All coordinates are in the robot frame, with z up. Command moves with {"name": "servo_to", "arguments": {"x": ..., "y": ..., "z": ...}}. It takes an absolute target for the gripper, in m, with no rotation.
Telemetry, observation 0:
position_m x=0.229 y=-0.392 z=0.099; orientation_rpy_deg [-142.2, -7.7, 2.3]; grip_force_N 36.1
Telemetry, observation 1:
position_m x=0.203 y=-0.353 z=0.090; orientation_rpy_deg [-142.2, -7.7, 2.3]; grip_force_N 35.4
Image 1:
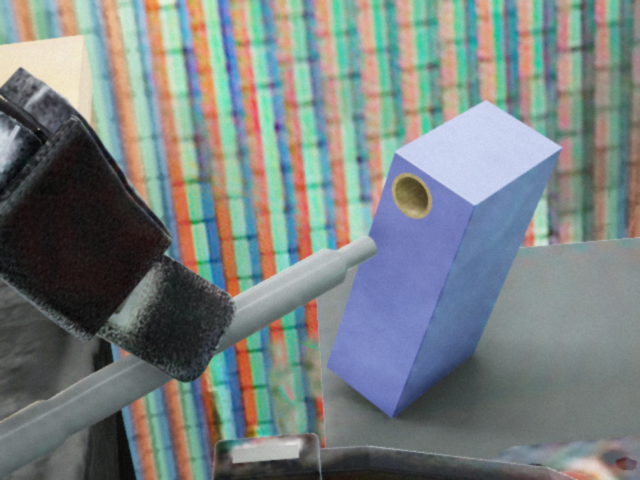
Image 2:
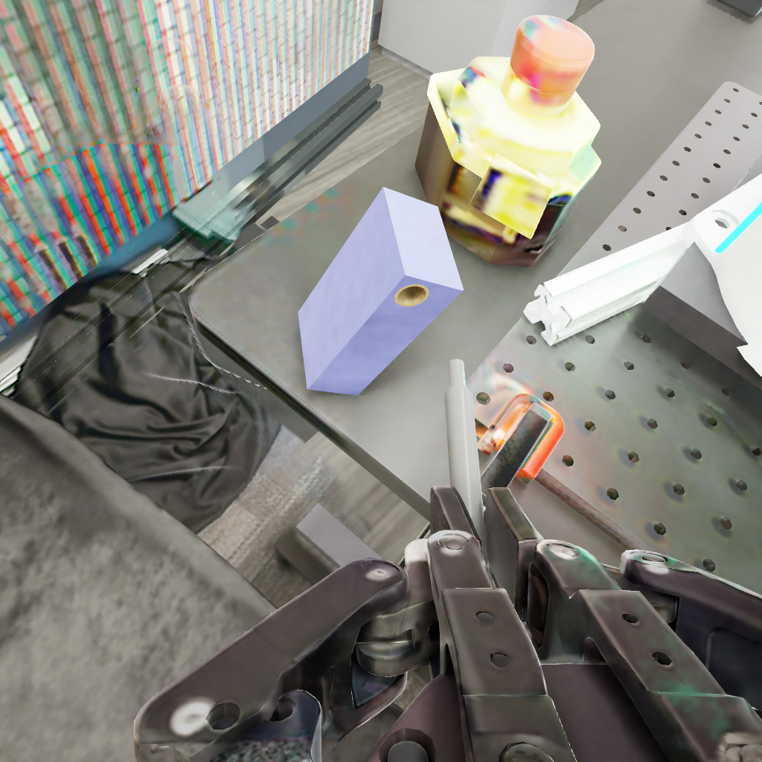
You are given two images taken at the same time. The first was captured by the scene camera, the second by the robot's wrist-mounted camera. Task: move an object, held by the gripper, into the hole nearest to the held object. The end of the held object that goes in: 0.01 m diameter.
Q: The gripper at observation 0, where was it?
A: x=0.229 y=-0.392 z=0.099
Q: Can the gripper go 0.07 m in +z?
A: {"name": "servo_to", "arguments": {"x": 0.203, "y": -0.353, "z": 0.160}}
